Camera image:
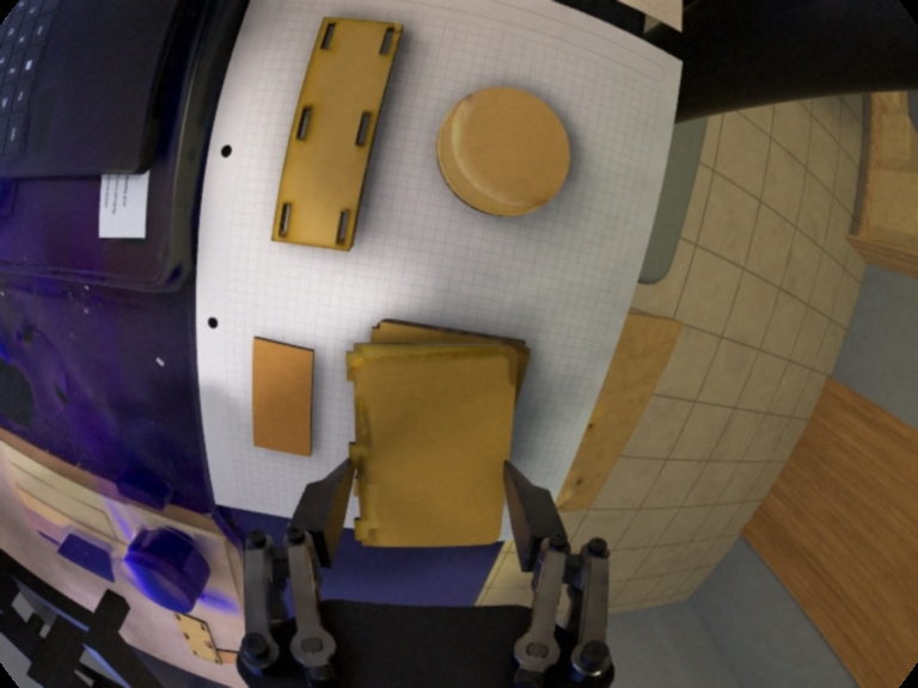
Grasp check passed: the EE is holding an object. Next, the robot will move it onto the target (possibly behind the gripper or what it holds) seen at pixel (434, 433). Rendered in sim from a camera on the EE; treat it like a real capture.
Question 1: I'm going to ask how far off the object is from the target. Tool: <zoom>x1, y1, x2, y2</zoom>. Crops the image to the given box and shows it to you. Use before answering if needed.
<zoom>280, 190, 660, 570</zoom>
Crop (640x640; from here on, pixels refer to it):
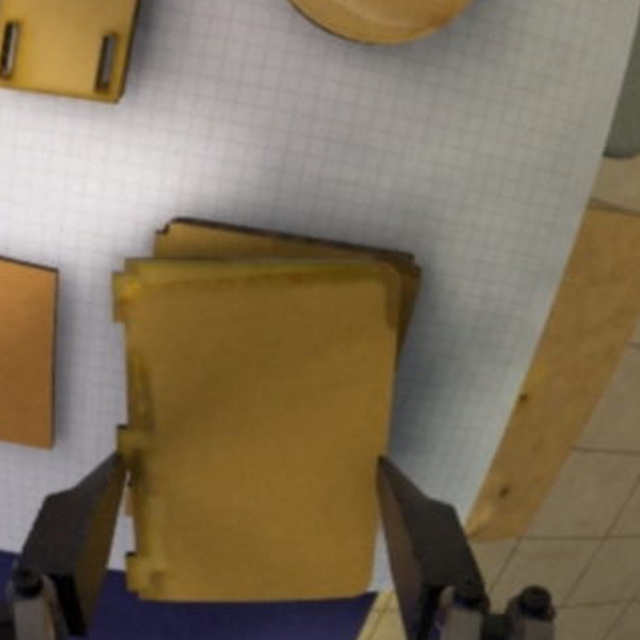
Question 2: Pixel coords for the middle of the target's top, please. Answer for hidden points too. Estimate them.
[260, 410]
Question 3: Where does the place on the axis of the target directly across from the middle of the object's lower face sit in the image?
[262, 437]
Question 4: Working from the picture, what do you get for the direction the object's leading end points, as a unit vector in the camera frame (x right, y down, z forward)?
[-0.10, -0.16, 0.98]
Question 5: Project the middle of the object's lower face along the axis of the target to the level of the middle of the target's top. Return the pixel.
[250, 420]
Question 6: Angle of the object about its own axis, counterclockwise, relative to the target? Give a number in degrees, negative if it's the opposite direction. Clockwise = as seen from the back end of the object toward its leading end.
8
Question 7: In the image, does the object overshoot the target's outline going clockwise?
No.
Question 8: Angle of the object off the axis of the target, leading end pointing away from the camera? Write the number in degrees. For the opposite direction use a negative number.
11
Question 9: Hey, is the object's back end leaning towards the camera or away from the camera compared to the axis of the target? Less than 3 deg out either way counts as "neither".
Towards
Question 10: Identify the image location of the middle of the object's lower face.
[252, 447]
